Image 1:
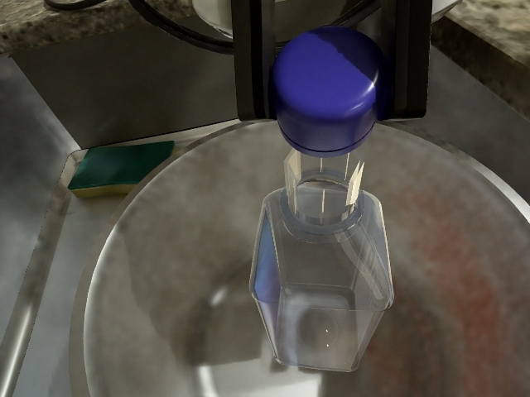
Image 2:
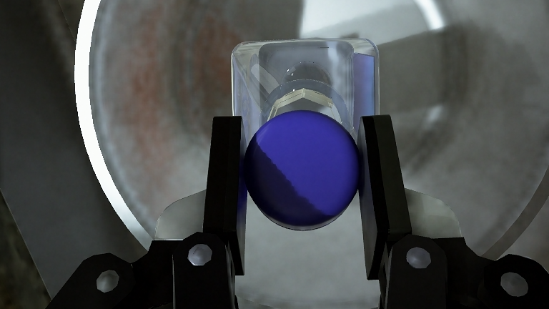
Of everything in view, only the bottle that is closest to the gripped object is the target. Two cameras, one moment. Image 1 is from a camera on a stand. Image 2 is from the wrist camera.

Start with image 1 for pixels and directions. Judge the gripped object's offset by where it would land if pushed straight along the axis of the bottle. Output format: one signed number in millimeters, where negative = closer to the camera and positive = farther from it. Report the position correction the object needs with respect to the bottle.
-11
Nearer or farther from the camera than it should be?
farther
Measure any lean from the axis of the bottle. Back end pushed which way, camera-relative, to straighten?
Away from the camera.
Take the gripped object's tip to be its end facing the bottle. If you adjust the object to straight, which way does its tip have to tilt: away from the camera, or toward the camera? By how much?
Toward the camera, 22.5 degrees
